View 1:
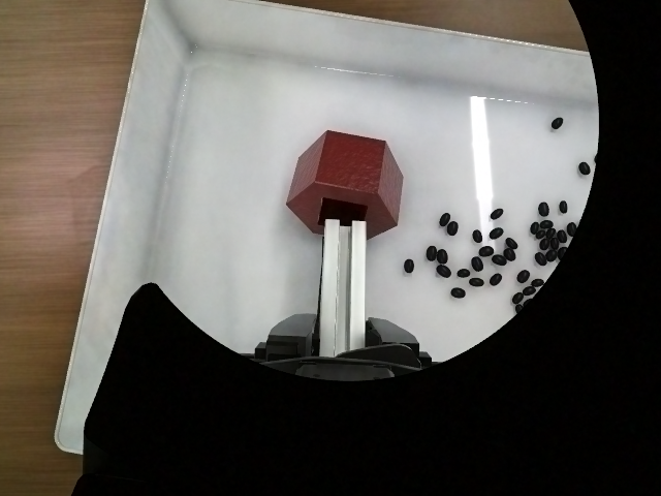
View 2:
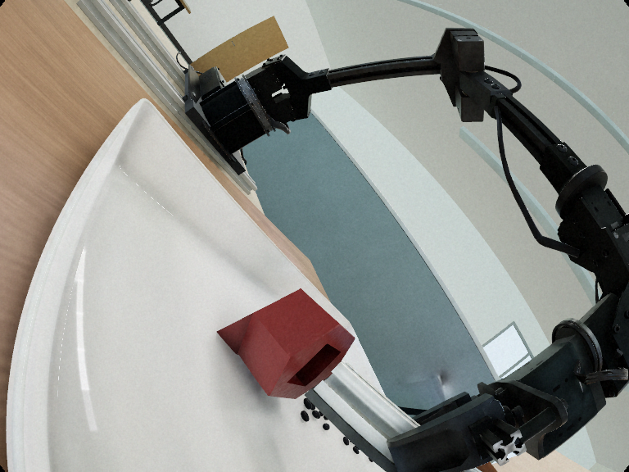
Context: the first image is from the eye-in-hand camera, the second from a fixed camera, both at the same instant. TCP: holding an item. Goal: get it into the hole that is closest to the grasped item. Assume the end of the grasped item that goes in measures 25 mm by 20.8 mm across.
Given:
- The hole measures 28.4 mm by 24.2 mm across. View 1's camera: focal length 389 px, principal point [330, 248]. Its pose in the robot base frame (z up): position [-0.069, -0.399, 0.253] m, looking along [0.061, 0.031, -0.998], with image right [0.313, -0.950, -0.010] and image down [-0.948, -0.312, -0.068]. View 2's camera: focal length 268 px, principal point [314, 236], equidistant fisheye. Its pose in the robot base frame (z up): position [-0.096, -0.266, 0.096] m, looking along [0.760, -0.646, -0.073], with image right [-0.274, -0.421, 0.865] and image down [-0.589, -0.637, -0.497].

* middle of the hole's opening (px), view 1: [341, 215]
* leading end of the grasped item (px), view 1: [343, 230]
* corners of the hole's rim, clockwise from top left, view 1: [319, 196], [368, 205], [360, 232], [317, 224]
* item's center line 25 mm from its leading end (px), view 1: [341, 276]
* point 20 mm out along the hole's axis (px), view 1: [334, 250]
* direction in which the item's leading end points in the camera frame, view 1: [0.04, -0.90, 0.42]
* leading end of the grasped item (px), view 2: [327, 378]
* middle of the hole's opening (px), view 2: [315, 366]
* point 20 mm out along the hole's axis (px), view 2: [341, 392]
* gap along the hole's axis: 8.2 mm
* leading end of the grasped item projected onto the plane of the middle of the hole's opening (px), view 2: [317, 367]
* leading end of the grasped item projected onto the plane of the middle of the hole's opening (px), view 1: [345, 217]
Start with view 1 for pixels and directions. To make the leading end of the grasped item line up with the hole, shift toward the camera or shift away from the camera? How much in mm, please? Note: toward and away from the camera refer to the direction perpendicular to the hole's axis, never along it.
0.2 mm toward
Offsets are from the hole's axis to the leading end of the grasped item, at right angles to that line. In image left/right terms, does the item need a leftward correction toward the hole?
Yes
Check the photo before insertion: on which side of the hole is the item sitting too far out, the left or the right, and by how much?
The right, 2.4 mm
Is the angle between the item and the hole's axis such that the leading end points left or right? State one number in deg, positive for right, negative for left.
-8
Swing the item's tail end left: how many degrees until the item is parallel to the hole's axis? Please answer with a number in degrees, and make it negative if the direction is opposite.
8
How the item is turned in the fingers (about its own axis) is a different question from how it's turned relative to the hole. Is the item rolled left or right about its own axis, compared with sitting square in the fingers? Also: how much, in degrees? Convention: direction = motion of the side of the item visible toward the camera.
2° right
